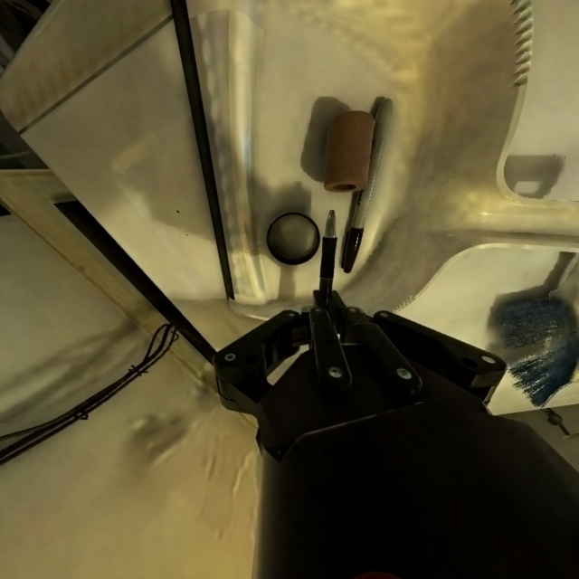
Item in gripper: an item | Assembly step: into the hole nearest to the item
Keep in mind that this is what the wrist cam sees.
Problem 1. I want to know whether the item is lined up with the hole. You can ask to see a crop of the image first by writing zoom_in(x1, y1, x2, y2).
zoom_in(280, 140, 400, 260)
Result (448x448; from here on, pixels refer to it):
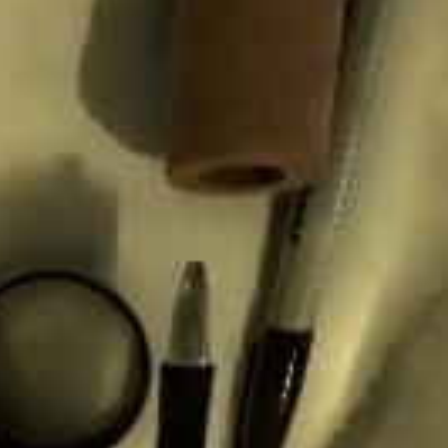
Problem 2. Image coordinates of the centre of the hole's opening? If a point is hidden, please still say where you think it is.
(242, 177)
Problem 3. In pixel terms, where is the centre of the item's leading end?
(195, 261)
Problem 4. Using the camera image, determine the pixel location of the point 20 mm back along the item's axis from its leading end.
(187, 367)
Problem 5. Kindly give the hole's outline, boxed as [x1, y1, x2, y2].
[199, 165, 286, 188]
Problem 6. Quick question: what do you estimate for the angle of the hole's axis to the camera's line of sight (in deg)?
76°
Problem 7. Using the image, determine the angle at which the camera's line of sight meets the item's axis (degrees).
89°
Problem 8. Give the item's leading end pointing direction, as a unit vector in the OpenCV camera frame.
[0.00, -0.93, -0.37]
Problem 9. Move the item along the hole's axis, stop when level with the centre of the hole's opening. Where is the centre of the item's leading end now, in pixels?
(203, 163)
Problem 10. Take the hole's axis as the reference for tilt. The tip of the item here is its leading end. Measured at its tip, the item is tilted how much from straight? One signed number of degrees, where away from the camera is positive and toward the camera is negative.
-8°
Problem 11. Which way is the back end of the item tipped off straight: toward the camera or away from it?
The back end is tipped away from the camera.
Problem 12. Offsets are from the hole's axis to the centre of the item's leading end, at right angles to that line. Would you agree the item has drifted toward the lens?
Yes
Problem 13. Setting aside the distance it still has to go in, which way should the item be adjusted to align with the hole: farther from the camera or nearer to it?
Farther
